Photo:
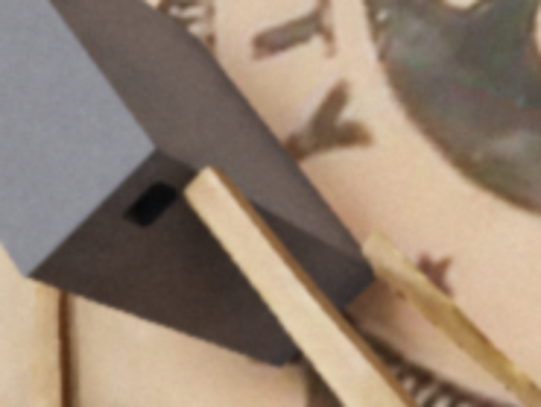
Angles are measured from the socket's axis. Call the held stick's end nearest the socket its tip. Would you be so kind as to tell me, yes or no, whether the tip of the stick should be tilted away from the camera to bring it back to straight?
Yes
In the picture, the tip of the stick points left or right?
left
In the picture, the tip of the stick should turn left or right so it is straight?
right
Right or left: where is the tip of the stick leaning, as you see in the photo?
left
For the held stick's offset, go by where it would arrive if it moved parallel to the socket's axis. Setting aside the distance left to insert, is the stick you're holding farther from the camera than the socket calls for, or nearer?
Nearer
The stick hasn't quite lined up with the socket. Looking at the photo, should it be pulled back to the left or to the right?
It should be pulled back to the left.
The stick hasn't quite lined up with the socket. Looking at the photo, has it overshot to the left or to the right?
It has overshot to the right.
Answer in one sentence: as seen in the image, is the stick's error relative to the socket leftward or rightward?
Its error is rightward.
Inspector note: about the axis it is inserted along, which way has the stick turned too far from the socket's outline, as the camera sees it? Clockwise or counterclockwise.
counterclockwise
